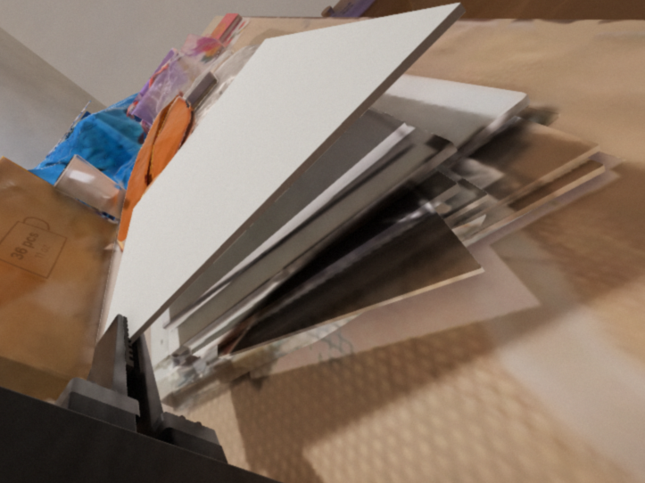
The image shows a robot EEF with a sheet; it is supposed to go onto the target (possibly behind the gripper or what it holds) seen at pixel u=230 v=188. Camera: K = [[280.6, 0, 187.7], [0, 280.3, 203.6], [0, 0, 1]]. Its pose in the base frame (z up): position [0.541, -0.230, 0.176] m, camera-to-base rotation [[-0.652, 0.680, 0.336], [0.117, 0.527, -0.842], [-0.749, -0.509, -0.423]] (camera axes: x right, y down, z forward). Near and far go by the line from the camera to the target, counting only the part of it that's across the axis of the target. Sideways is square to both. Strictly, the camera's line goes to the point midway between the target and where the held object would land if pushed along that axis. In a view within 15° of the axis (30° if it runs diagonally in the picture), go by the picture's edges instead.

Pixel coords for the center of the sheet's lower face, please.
(204, 169)

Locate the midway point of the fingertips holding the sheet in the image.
(119, 336)

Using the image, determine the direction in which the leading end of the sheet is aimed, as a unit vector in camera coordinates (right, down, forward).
[0.79, 0.52, 0.33]

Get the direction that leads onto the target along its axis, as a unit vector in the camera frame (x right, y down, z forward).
[0.75, 0.51, 0.42]

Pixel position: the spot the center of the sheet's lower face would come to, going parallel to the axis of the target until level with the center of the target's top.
(246, 202)

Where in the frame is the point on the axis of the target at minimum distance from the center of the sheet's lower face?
(191, 158)

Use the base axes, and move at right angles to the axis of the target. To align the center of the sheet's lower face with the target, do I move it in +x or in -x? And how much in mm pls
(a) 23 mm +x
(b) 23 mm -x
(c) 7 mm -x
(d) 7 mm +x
d

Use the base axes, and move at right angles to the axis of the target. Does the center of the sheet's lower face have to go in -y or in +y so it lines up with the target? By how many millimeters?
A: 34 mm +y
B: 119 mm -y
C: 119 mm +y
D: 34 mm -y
D

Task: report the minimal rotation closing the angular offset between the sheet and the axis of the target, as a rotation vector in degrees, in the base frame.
[-5, -3, 0]

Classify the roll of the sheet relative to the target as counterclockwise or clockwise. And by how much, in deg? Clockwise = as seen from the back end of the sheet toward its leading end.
Counterclockwise, 1 deg

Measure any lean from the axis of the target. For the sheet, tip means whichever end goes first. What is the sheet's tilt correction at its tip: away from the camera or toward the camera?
The tip needs 6° away from the camera.

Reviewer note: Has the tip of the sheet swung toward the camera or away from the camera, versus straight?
The tip has swung 6° toward the camera.

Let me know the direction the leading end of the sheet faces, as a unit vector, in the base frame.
[-0.04, 0.09, -0.99]

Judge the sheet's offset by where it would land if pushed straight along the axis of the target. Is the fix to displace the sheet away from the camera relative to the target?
Yes

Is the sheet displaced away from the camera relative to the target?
No
